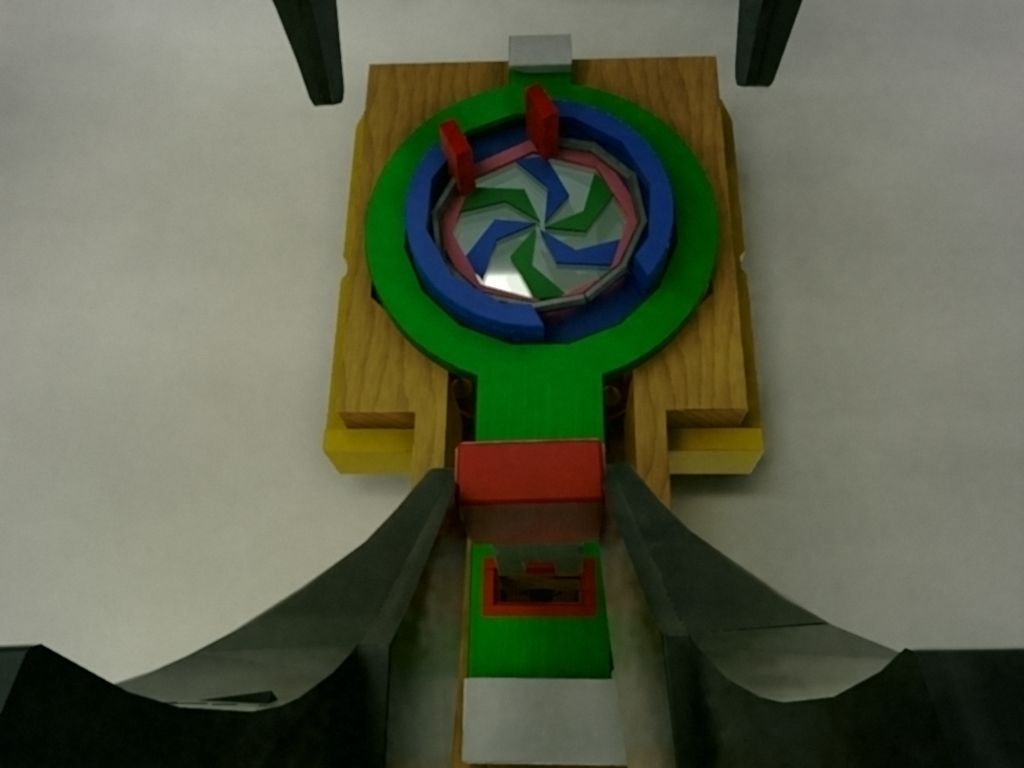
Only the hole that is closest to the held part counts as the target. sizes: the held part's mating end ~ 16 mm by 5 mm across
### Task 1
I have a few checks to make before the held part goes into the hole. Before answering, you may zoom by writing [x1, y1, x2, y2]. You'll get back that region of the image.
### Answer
[420, 470, 640, 690]
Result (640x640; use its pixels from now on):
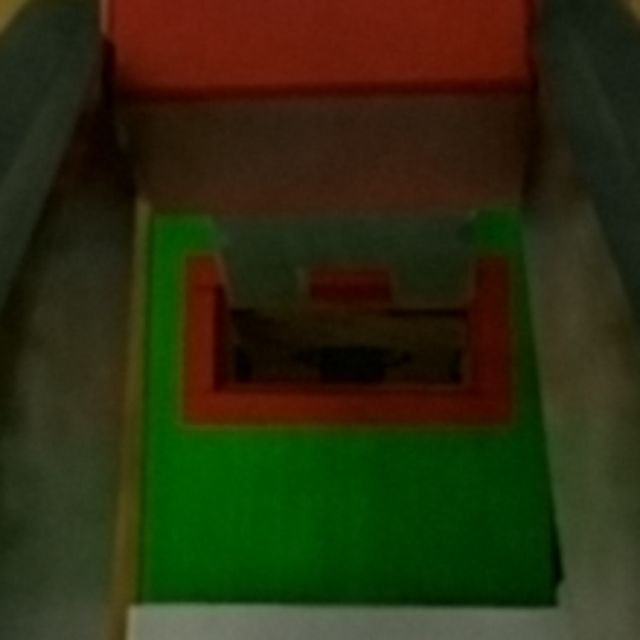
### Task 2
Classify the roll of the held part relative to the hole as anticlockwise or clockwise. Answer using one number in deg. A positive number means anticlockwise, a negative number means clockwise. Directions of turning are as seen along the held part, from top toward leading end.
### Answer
1
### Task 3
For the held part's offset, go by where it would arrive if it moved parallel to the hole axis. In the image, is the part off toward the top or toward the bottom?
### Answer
Top
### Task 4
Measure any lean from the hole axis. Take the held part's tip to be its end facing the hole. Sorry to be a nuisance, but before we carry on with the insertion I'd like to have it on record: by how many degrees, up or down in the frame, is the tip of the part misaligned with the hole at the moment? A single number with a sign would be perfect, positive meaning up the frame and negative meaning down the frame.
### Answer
-4°
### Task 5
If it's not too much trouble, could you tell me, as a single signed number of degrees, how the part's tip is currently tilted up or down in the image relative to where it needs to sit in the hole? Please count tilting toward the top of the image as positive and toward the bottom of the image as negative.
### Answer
-4°
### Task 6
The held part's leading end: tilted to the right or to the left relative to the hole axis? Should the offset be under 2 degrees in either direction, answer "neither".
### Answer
neither
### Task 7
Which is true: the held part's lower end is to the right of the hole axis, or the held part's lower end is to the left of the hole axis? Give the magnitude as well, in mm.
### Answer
Right, 0.6 mm
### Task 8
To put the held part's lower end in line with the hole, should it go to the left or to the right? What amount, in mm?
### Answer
Left, 0.6 mm
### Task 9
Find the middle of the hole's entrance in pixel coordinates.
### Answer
x=346, y=339
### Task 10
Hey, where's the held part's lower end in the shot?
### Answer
x=352, y=283
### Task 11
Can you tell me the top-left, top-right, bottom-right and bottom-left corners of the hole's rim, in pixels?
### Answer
x=221, y=291, x=472, y=292, x=474, y=387, x=219, y=386
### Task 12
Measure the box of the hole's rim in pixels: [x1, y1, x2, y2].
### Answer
[219, 291, 474, 387]
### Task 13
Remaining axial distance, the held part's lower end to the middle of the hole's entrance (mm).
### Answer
Hard to tell when looking along the axis: about 0 to 19 mm. A look from the side would help.
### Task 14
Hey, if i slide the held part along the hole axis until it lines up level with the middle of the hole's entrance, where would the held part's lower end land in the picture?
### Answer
x=354, y=304
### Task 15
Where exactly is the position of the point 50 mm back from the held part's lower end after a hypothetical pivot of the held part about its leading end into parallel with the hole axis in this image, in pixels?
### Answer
x=331, y=74
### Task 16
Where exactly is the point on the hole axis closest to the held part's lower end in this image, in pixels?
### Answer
x=344, y=319
